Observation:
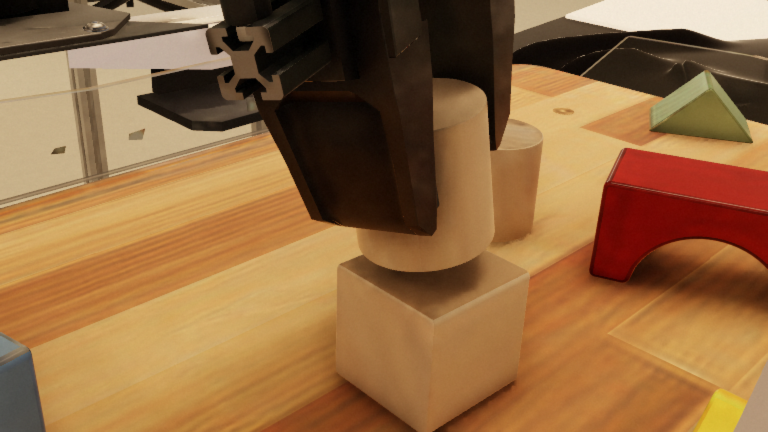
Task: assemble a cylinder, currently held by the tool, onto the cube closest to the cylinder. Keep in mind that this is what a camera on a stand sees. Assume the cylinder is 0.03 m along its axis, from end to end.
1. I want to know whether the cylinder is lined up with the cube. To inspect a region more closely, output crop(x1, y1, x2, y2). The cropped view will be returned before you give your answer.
crop(230, 72, 590, 432)
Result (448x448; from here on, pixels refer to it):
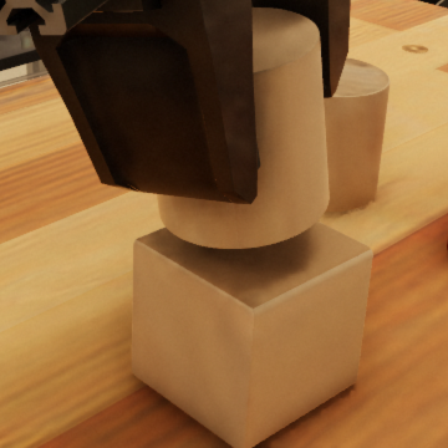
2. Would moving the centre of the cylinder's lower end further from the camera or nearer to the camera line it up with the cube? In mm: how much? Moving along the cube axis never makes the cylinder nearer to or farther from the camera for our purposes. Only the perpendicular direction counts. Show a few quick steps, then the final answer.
Leading end at (243, 202), cube at (253, 242)
Gap along the axis ≈ 6.5 mm
Pushed straight on, it lands at (241, 236)
Its miss has a component of 5.2 px further from the camera
Scale that way ≈ 2.85 px/mm
Offset = 5.2 / 2.85 = 1.8 mm
So: nearer, 1.8 mm
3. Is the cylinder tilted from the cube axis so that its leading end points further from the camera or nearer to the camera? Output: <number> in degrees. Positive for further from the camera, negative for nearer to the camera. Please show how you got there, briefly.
If it were straight, the cylinder would be seen about 63° from end-on
It's seen about 59° from end-on
Its top leans 63 - 59 = 4° nearer to the camera, so its leading end points further from the camera
So: 4
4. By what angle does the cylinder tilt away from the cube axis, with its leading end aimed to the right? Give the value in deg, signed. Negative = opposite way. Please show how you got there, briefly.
Leading end at (243, 202)
10 mm back along its center line: (238, 150)
If it were straight, that would be at (247, 149)
The difference has a component of 8.5 px to the left
At about 6.05 px/mm, that's 8.5 / 6.05 = 1.4 mm
Its top leans asin(1.4 / 10) = 8° that way, so its leading end points to the right
So: 8
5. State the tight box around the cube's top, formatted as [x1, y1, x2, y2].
[130, 187, 376, 310]
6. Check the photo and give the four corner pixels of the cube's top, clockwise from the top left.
(130, 236), (253, 187), (376, 247), (253, 310)
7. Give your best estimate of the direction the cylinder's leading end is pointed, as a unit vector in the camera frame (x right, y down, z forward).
[0.12, 0.87, 0.49]
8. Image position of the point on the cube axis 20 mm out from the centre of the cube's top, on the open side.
(260, 135)
